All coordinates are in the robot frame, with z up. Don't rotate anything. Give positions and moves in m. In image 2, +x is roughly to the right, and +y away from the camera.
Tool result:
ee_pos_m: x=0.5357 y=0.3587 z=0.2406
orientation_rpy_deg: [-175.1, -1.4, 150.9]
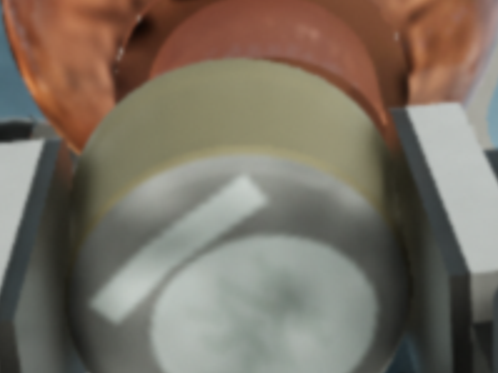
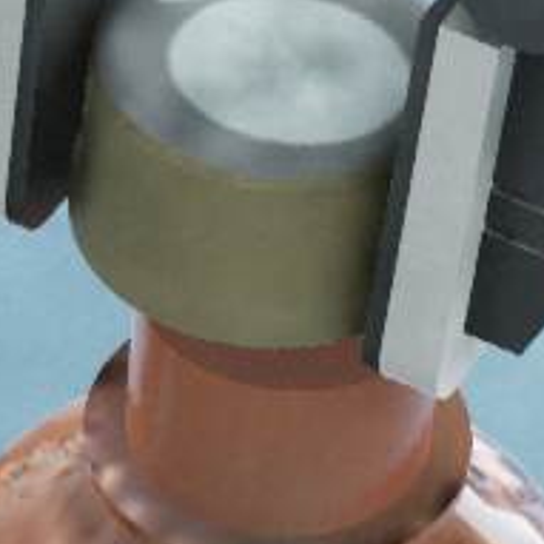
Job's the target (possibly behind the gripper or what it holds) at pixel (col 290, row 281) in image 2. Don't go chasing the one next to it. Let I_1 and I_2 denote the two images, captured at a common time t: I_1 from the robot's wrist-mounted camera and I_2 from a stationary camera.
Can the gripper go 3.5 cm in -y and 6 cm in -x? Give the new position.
x=0.4757 y=0.3237 z=0.2406
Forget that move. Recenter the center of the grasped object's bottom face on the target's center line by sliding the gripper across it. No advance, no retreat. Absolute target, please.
x=0.5384 y=0.3573 z=0.2406
